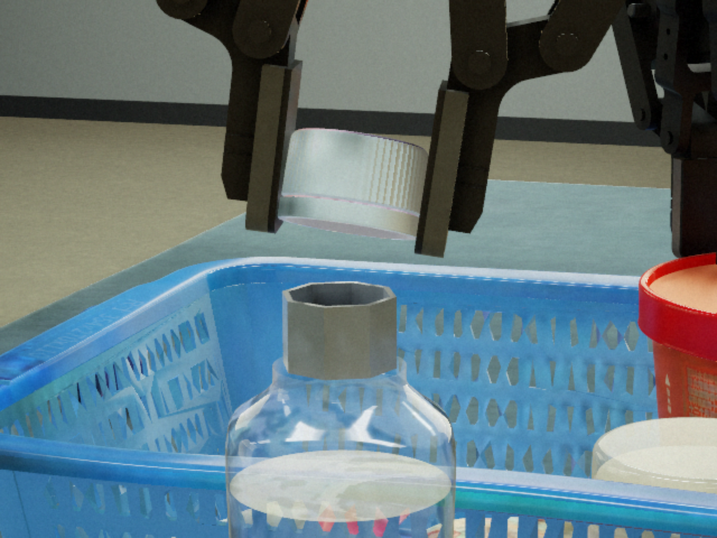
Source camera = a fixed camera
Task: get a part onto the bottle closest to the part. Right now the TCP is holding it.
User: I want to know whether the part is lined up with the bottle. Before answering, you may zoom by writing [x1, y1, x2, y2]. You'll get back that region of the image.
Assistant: [220, 100, 500, 380]
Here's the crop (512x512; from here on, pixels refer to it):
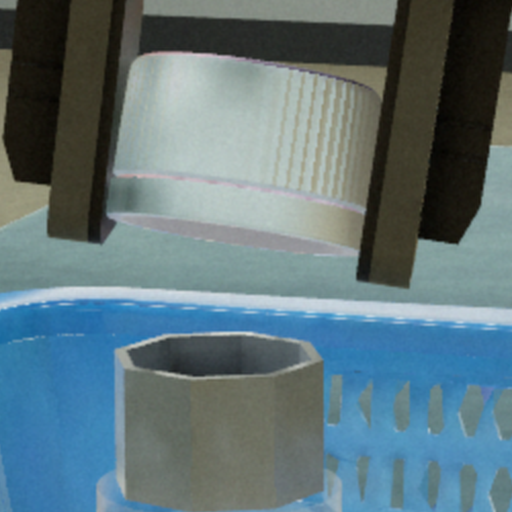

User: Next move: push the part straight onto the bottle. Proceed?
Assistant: Not yet. Swing the part's rear end 9° to the left and 16° toward the viewer, pivoting on its leading end. Move the part 2.1 mm to the left and 5.8 mm away from the viewer. Then guide it straight on.
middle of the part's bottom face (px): (233, 235)
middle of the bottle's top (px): (218, 355)
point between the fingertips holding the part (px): (240, 199)
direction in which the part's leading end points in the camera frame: [-0.15, 0.99, -0.06]
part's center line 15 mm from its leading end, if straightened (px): (232, 115)
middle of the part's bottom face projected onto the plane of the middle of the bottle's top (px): (234, 365)
